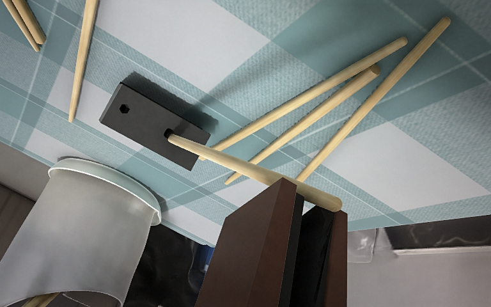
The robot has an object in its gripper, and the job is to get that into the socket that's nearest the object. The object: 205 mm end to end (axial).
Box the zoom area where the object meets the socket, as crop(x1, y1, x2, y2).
crop(120, 80, 220, 180)
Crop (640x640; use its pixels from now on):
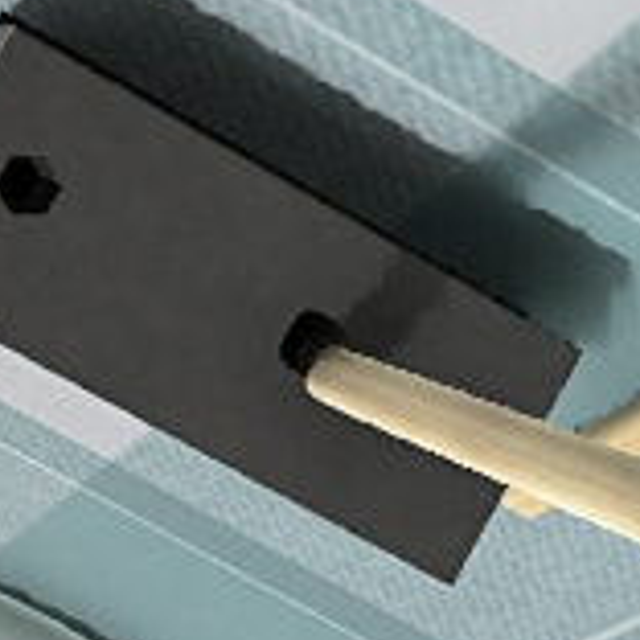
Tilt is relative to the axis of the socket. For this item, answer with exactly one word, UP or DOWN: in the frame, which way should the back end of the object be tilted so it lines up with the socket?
DOWN
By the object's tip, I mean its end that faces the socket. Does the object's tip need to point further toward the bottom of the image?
No
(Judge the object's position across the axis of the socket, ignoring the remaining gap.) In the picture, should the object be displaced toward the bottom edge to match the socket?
No
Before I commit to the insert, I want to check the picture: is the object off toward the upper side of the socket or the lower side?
It's off toward the lower side in the picture.
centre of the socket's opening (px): [316, 346]
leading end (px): [336, 377]
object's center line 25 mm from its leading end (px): [389, 398]
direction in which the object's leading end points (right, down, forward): [-0.31, -0.10, 0.95]
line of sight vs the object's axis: 11 degrees
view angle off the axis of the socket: 11 degrees
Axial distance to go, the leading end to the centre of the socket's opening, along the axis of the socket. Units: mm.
Hard to tell when looking along the axis: probably 0 to 29 mm. A side view would help.
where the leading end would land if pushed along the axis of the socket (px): [331, 374]
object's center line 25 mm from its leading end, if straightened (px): [386, 406]
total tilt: 2 degrees
